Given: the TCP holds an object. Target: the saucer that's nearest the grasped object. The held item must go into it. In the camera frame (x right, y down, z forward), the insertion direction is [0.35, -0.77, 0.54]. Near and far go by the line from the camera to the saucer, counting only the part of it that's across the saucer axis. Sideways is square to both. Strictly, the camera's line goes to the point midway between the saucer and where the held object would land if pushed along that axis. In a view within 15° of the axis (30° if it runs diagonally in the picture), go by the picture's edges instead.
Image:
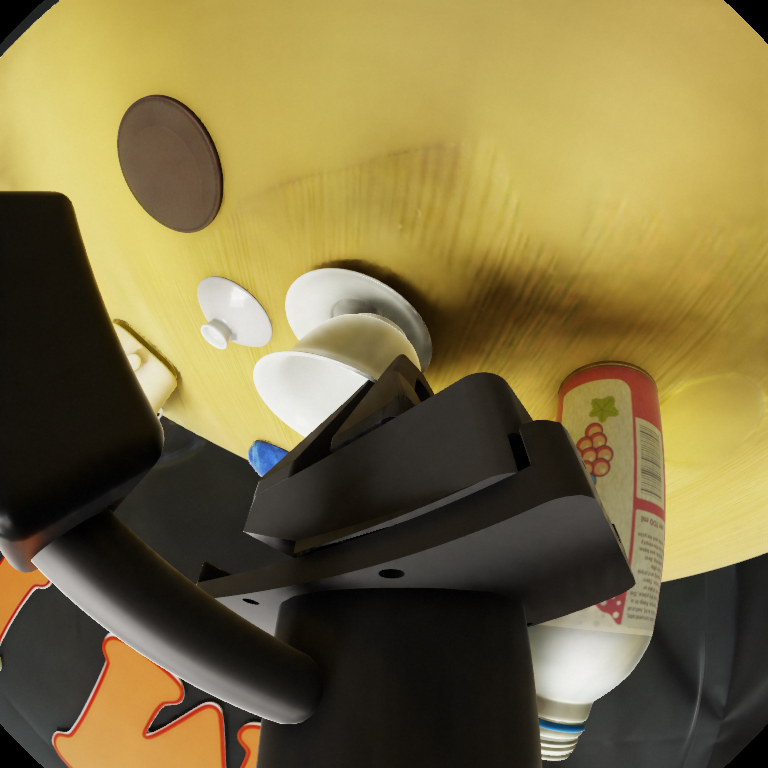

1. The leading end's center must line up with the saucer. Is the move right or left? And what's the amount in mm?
left, 11.7 mm

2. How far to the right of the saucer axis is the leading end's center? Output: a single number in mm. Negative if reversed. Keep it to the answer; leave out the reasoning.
11.7

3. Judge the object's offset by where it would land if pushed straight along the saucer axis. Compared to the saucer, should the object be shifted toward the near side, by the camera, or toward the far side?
Toward the far side, 14.9 mm.

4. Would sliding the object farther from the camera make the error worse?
No
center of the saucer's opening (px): (353, 335)
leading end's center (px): (376, 338)
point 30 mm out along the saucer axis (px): (331, 374)
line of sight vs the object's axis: 51°
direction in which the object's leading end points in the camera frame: [0.34, -0.77, 0.54]
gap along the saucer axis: 5.8 mm
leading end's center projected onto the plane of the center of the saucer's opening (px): (380, 330)
